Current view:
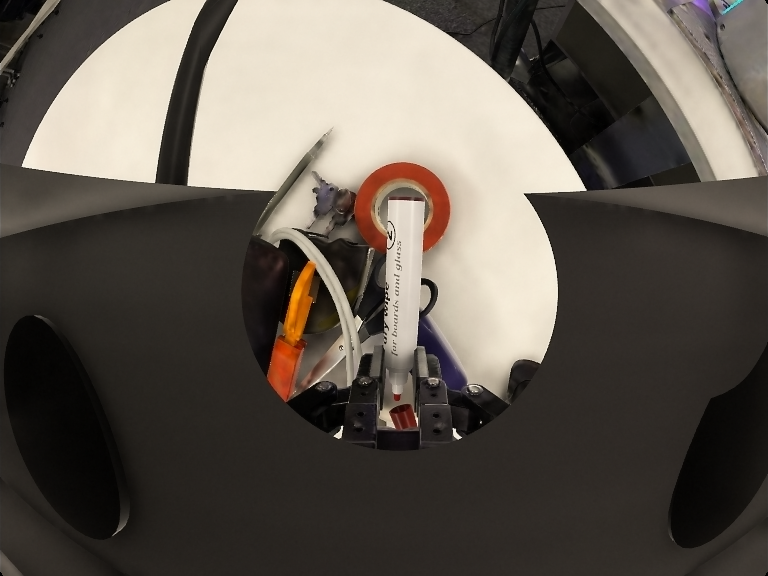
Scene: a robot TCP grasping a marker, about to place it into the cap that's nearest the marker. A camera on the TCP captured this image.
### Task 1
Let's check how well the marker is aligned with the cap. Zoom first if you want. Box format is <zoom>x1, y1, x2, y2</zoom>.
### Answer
<zoom>340, 340, 440, 440</zoom>
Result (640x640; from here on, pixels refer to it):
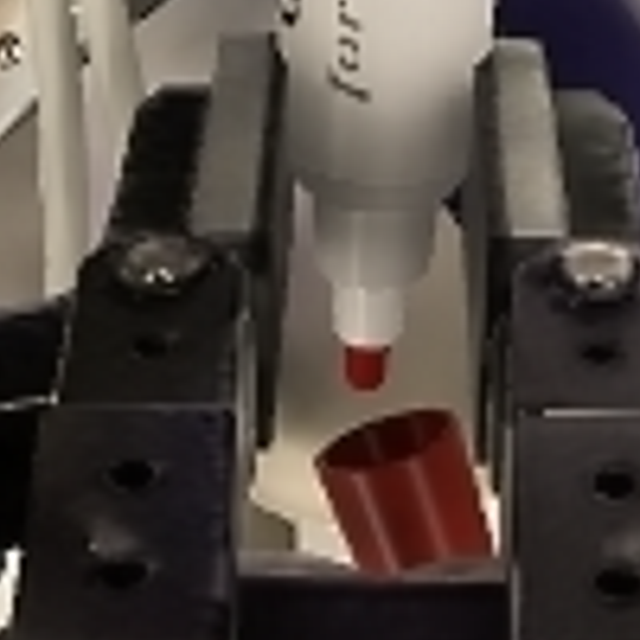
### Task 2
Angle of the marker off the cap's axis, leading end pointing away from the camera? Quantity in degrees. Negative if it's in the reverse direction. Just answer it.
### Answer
+18
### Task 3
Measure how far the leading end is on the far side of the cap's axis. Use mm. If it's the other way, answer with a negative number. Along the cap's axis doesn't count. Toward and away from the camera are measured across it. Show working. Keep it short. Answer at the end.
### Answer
Leading end at (364, 386), cap at (385, 439)
Gap along the axis ≈ 6.5 mm
Pushed straight in, it lands at (385, 445)
Its miss has a component of 6.1 px towards the camera
Scale that way ≈ 3.22 px/mm
Offset = 6.1 / 3.22 = 1.9 mm
So: -1.9
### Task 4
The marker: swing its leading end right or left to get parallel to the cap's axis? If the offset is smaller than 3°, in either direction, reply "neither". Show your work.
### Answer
Leading end at (364, 386)
30 mm back along its center line: (380, 107)
If it were straight, that would be at (266, 97)
The difference has a component of 103.0 px right
At about 10.89 px/mm, that's 103.0 / 10.89 = 9.5 mm
Its rear end leans asin(9.5 / 30) = 18° that way, so its leading end points left
So: right
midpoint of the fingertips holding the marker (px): (380, 125)
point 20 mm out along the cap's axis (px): (322, 253)
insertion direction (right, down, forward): [0.31, 0.95, -0.04]
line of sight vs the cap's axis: 72°
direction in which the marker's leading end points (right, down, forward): [-0.03, 0.97, 0.23]
